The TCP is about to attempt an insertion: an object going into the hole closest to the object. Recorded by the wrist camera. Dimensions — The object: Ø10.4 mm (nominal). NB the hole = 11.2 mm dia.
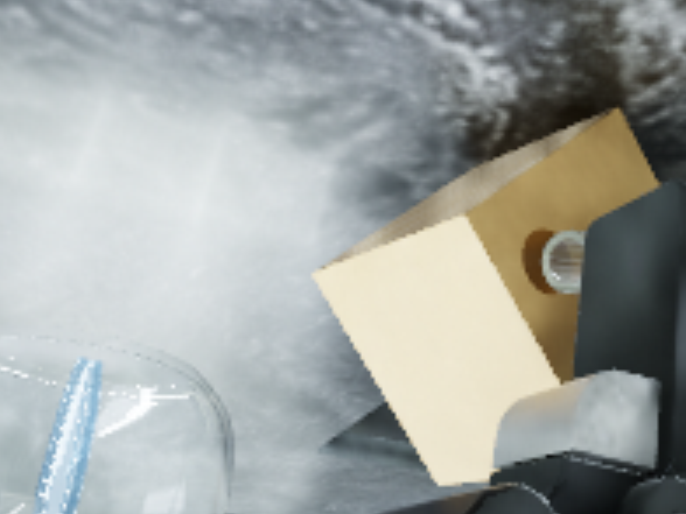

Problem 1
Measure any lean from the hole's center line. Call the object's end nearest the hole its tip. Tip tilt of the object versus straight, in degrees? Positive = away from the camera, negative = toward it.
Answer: +17°

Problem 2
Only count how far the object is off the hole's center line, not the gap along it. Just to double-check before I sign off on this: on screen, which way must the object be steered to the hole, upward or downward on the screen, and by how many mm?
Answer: Upward, 0.9 mm

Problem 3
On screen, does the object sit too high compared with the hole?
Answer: No

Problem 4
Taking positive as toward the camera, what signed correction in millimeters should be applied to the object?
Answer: +2.5 mm

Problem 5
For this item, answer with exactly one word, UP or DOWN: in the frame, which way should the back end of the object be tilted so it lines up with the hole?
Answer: UP

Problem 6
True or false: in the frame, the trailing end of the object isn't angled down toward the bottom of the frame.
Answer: False

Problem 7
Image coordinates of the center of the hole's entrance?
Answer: (547, 261)

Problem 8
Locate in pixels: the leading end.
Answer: (567, 261)

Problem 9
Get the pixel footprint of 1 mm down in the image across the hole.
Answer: 6.0

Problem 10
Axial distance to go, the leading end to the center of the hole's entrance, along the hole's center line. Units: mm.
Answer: 2.0 mm

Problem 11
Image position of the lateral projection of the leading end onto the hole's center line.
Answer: (556, 259)

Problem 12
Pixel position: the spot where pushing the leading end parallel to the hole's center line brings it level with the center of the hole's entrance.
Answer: (559, 264)

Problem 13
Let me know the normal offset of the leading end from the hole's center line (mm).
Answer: 2.6
